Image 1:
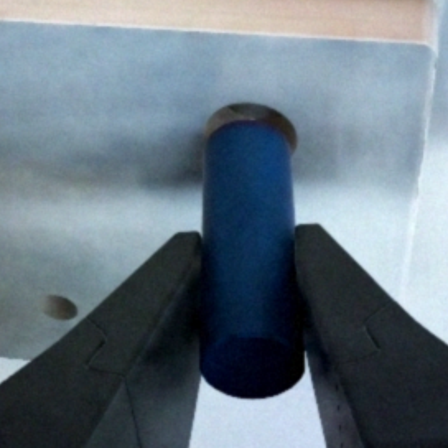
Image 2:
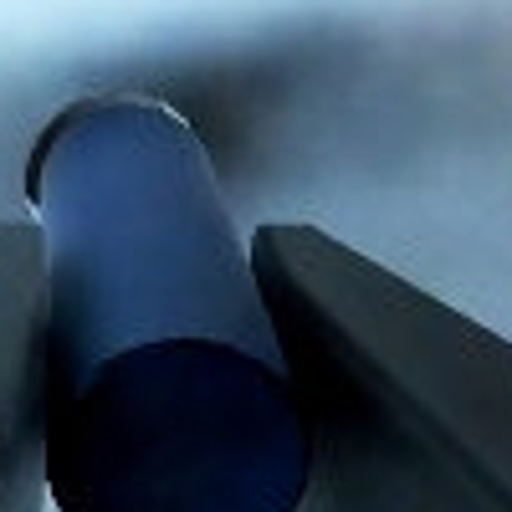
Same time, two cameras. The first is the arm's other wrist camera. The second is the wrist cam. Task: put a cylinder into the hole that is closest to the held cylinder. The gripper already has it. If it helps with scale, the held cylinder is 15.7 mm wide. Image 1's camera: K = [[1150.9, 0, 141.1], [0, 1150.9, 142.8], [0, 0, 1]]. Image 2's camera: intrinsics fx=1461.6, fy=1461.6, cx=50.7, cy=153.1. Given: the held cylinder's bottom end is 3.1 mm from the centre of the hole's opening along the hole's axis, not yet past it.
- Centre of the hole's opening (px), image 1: (250, 137)
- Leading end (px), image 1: (246, 151)
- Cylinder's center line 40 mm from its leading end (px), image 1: (251, 322)
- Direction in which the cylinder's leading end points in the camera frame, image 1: [0.05, -0.65, 0.75]
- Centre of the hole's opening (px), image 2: (116, 181)
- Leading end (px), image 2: (126, 186)
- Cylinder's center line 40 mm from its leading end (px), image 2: (165, 392)
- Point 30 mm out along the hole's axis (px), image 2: (196, 292)
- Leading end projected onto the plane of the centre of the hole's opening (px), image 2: (119, 176)
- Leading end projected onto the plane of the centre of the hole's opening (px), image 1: (248, 139)
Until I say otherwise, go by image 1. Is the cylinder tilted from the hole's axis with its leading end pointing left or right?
Left
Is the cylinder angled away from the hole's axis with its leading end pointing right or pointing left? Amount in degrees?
Left, 7.0°
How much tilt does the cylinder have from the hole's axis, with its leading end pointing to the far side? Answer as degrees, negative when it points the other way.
5.1
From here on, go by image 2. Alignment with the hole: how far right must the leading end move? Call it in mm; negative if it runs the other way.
0
